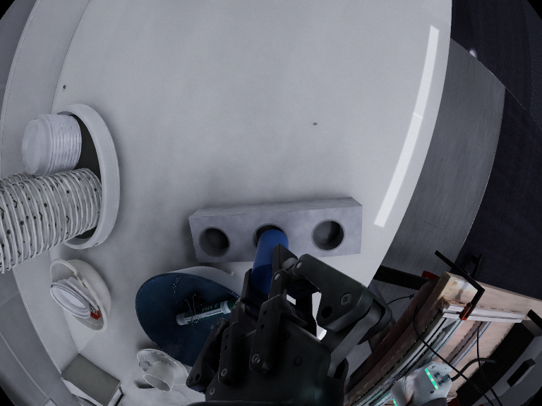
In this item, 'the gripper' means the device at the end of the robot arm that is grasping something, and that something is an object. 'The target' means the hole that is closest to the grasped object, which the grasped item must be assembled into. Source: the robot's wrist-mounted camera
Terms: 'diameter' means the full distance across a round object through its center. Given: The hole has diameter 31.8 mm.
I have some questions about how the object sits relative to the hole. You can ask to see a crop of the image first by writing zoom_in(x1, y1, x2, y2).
zoom_in(220, 190, 320, 290)
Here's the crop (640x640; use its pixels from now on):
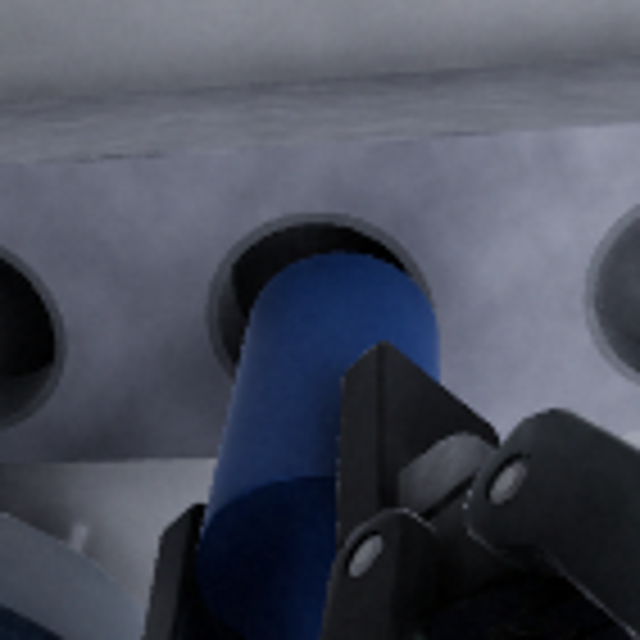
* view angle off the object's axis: 29 degrees
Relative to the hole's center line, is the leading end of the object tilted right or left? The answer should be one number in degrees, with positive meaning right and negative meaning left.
-1
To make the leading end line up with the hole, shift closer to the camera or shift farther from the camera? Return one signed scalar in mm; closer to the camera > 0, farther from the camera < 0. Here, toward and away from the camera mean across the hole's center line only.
+1.7
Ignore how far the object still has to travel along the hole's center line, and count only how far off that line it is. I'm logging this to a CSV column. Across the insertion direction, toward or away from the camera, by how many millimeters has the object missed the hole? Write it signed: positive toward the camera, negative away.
-1.7
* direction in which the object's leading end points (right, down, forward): [0.06, -0.32, 0.95]
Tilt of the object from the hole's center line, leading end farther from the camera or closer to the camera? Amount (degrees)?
closer, 5 degrees
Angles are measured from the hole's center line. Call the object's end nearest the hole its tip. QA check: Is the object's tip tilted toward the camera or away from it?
The tip is tilted 5° toward the camera.
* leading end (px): (343, 336)
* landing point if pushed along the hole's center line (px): (343, 333)
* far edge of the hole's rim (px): (305, 409)
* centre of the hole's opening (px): (319, 319)
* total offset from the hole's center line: 4.4 mm
